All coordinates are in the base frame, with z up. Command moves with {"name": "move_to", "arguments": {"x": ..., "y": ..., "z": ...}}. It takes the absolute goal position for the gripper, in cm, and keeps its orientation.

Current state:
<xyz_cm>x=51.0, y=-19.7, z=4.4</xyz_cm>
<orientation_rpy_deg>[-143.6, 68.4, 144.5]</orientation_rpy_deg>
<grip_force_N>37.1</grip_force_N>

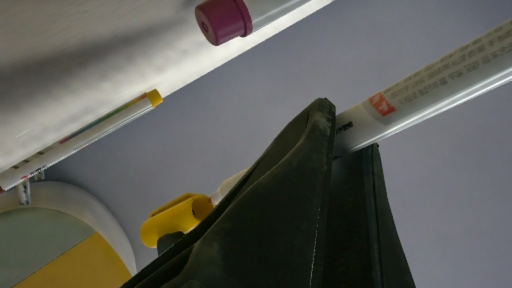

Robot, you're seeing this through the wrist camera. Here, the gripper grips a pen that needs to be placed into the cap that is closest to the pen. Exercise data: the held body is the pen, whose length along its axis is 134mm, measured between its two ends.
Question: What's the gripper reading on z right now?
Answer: 4.4
